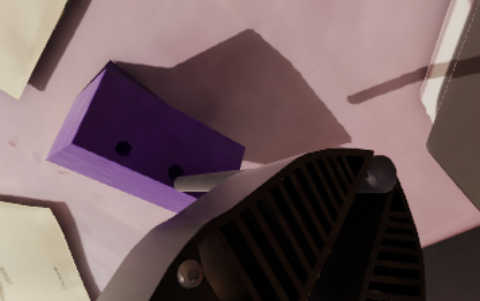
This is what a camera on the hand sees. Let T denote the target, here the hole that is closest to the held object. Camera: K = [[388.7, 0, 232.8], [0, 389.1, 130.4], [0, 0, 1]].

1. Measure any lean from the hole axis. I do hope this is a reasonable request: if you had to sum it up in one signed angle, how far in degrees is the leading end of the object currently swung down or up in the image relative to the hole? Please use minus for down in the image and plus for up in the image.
+1.9°
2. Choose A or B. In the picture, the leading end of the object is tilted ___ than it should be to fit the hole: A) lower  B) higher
B
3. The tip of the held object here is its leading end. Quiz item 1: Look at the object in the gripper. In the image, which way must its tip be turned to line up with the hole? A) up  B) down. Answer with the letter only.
B
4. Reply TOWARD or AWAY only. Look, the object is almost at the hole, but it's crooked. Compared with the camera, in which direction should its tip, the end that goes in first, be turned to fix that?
TOWARD
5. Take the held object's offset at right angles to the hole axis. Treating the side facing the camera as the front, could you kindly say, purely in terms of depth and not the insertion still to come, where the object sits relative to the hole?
In front of it
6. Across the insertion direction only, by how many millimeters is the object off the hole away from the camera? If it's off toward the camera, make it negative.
-5.8 mm
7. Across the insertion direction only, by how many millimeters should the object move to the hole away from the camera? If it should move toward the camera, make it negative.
+5.8 mm
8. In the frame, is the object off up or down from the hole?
down
